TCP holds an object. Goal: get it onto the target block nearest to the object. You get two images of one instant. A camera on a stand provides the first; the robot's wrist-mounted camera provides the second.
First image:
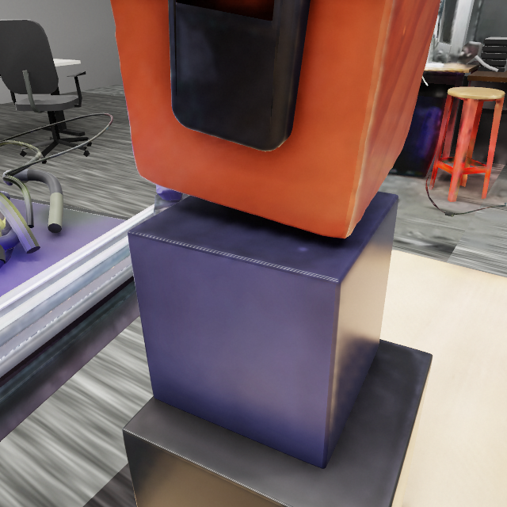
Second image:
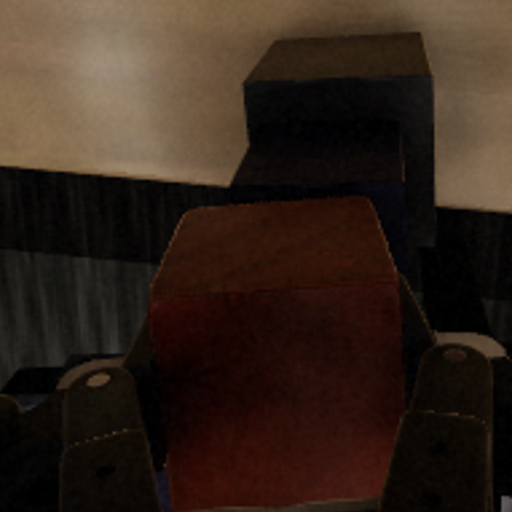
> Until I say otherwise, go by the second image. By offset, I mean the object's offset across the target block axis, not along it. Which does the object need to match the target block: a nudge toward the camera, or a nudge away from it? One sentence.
It needs a nudge toward the camera.

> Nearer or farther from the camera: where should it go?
nearer

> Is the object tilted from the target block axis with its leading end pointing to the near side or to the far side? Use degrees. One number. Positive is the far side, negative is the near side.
9

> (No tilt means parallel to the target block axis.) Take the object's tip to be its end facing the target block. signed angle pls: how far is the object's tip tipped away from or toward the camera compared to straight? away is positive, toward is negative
+9°

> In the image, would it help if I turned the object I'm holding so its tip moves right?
Yes

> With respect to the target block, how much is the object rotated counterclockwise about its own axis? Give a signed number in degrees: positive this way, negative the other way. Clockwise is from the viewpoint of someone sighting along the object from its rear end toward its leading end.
1

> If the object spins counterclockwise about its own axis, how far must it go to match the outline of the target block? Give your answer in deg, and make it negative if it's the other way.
-1

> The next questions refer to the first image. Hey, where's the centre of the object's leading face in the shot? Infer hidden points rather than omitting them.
[281, 162]

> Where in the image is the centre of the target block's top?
[273, 210]

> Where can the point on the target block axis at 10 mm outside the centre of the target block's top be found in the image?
[273, 169]

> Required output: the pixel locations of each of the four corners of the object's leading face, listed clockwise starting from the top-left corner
[135, 180], [239, 109], [405, 146], [346, 246]

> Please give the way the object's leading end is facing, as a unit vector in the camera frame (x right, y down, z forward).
[-0.02, 0.78, 0.62]

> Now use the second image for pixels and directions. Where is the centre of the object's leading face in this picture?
[284, 288]

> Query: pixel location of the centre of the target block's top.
[319, 262]

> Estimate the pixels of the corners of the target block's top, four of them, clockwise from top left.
[227, 184], [405, 183], [409, 338], [244, 332]

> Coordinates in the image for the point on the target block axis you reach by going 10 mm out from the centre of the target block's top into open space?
[316, 283]

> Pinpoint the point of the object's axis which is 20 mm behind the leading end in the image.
[284, 326]

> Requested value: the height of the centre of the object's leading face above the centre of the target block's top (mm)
9

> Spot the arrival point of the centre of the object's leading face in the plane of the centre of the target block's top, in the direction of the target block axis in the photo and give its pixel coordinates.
[289, 269]

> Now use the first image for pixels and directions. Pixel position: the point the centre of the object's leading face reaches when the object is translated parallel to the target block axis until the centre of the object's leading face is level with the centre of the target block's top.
[280, 196]
